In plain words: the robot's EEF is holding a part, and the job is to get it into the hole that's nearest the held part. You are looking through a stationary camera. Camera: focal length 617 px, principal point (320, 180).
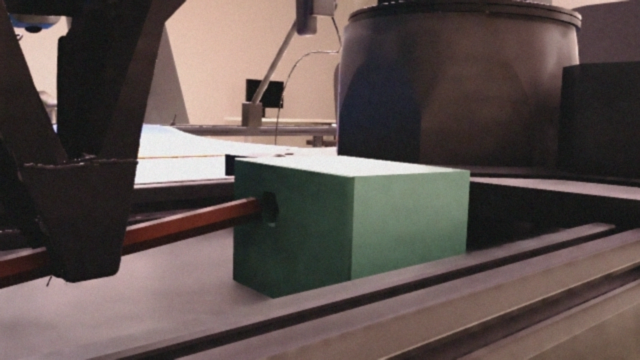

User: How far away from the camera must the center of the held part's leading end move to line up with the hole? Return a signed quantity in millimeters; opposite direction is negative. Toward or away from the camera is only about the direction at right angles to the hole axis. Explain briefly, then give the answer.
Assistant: Leading end at (256, 208), hole at (269, 208)
Gap along the axis ≈ 1.4 mm
Pushed straight in, it lands at (261, 207)
Its miss has a component of 8.0 px away from the camera
Scale that way ≈ 1.87 px/mm
Offset = 8.0 / 1.87 = 4.3 mm
Answer: -4.3
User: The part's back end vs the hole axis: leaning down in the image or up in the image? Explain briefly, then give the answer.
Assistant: Leading end at (256, 208)
50 mm back along its center line: (78, 252)
If it were straight, that would be at (74, 222)
The difference has a component of 30.8 px down in the image
At about 4.25 px/mm, that's 30.8 / 4.25 = 7.2 mm
Its back end leans asin(7.2 / 50) = 8° that way, so its leading end points up in the image
Answer: Down
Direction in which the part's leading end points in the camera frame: [0.78, -0.18, 0.59]
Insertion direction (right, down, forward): [0.80, -0.04, 0.60]
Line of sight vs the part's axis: 60°
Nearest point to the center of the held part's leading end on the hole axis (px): (264, 209)
